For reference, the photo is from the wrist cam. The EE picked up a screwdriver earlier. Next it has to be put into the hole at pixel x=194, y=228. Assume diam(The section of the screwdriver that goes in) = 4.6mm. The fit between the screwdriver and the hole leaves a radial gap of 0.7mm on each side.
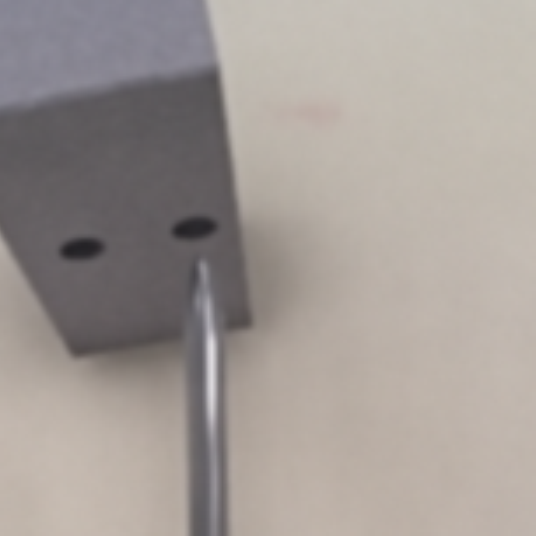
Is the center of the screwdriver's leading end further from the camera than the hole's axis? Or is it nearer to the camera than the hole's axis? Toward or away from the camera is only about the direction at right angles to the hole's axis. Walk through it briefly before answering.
Leading end at (202, 257), hole at (194, 228)
Gap along the axis ≈ 9.3 mm
Pushed straight in, it lands at (191, 191)
Its miss has a component of 37.1 px nearer to the camera
Scale that way ≈ 3.98 px/mm
Offset = 37.1 / 3.98 = 9.3 mm
Answer: nearer
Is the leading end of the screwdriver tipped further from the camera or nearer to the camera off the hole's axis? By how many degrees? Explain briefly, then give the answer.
If it were straight, the screwdriver would be seen about 62° from end-on
It's seen about 72° from end-on
Its rear end leans 72 - 62 = 10° further from the camera, so its leading end points nearer to the camera
Answer: nearer, 10°
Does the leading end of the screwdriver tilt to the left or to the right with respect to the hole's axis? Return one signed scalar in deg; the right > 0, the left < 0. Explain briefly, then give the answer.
Leading end at (202, 257)
20 mm back along its center line: (206, 423)
If it were straight, that would be at (228, 414)
The difference has a component of 23.5 px to the left
At about 8.94 px/mm, that's 23.5 / 8.94 = 2.6 mm
Its rear end leans asin(2.6 / 20) = 7° that way, so its leading end points to the right
Answer: 7
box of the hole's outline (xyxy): [171, 217, 217, 240]
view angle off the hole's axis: 61°
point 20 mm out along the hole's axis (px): (217, 368)
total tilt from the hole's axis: 13°
